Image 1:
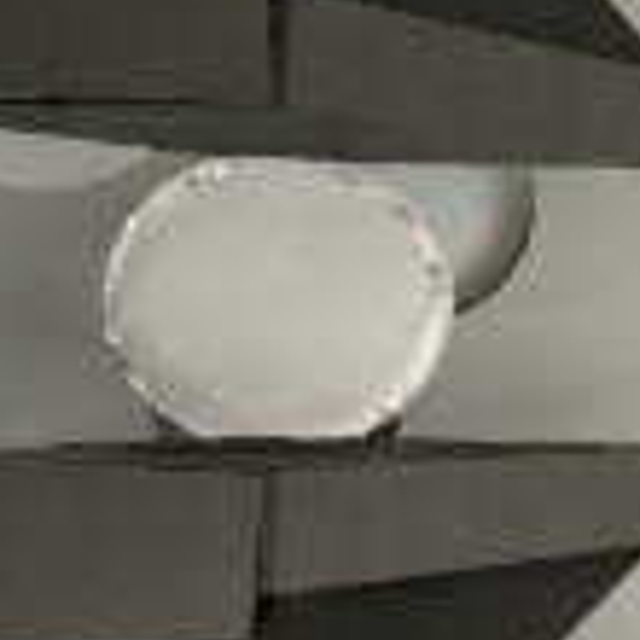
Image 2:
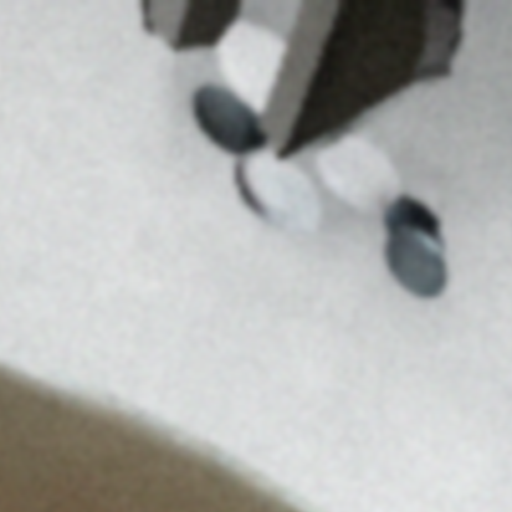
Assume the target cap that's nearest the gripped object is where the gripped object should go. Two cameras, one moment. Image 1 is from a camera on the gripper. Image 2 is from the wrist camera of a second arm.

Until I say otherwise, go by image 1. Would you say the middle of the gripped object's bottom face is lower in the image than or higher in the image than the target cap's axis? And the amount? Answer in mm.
Lower, 6 mm
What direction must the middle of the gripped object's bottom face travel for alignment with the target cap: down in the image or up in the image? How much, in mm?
Up, 6 mm
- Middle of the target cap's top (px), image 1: (388, 199)
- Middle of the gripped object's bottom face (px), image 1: (284, 300)
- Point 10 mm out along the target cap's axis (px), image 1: (372, 201)
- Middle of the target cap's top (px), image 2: (279, 187)
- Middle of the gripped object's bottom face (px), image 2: (265, 76)
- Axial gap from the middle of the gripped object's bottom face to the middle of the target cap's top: 23 mm
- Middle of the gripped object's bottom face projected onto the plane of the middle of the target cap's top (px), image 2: (261, 157)
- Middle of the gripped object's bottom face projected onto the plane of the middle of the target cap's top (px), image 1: (331, 284)
